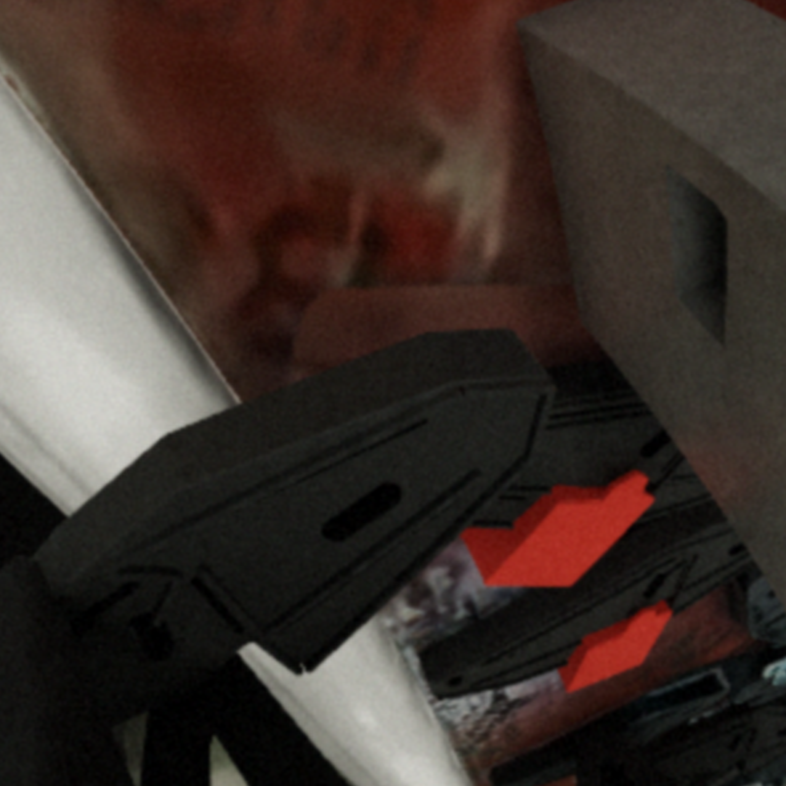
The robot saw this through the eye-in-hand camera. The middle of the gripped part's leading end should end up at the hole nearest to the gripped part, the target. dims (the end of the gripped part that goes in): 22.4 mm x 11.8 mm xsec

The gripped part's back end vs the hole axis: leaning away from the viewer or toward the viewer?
Away

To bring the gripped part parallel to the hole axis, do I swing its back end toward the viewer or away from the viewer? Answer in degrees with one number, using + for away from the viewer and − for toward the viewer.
-10

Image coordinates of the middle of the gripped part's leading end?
(535, 358)

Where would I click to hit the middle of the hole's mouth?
(698, 258)

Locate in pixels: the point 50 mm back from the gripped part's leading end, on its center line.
(234, 575)

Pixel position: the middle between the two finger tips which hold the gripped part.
(101, 616)

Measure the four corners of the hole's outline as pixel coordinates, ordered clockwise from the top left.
(664, 162), (726, 213), (724, 349), (674, 294)

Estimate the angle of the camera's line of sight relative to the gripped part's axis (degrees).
88 deg

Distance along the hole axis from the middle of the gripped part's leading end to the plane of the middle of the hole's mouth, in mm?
26.8 mm

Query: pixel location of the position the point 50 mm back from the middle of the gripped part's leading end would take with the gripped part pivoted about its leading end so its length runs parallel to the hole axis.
(179, 528)

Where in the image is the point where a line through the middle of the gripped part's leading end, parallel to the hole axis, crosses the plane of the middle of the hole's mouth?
(707, 278)

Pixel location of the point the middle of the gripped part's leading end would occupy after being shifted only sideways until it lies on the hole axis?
(525, 337)

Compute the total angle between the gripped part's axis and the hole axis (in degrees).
15 deg
